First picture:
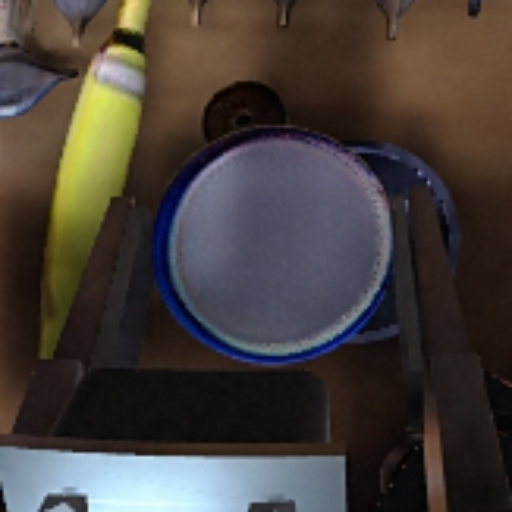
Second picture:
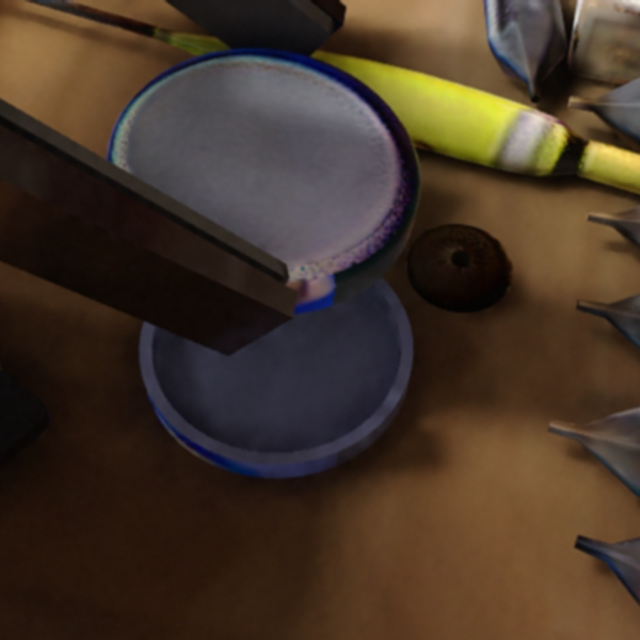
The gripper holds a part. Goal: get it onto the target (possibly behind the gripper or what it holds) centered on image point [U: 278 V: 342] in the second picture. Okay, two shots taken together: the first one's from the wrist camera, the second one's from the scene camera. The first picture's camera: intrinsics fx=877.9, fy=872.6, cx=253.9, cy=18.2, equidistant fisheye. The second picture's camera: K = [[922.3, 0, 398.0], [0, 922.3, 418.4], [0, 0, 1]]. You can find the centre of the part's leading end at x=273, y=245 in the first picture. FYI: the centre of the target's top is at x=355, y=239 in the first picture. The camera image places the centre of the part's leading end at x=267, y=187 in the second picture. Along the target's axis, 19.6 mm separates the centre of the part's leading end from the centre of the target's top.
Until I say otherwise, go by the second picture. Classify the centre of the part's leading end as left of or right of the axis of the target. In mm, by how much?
left, 0.3 mm

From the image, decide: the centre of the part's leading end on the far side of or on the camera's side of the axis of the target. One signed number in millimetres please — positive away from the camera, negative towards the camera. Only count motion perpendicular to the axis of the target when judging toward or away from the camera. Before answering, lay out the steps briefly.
Bottom at x=267, y=187, target at x=278, y=342
Gap along the axis ≈ 19.6 mm
Pushed straight on, it lands at x=271, y=267
Its miss has a component of 75.0 px away from the camera
Scale that way ≈ 4.87 px/mm
Offset = 75.0 / 4.87 = 15.4 mm
=> 15.4

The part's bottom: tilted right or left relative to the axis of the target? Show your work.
Bottom at x=267, y=187
10 mm back along its center line: x=269, y=141
If it were straight, that would be at x=264, y=138
The difference has a component of 5.1 px right
At about 7.03 px/mm, that's 5.1 / 7.03 = 0.7 mm
Its back end leans asin(0.7 / 10) = 4° that way, so its bottom points left
=> left

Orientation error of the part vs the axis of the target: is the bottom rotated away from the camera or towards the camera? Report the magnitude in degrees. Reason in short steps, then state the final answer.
If it were straight, the part would be seen about 43° from end-on
It's seen about 40° from end-on
Its back end leans 43 - 40 = 3° towards the camera, so its bottom points away from the camera
=> away, 3°
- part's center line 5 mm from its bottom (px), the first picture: x=271, y=240
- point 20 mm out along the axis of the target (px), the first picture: x=351, y=224
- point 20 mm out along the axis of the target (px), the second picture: x=273, y=265
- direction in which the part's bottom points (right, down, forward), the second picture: [-0.16, 0.44, 0.88]
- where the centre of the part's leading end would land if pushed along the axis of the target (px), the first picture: x=285, y=257

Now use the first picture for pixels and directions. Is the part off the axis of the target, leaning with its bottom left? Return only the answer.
yes

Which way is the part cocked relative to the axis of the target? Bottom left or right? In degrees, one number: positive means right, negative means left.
-2

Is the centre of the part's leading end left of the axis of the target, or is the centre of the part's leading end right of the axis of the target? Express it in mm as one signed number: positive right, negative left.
-15.0

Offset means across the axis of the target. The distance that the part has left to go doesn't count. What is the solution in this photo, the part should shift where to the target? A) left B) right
B
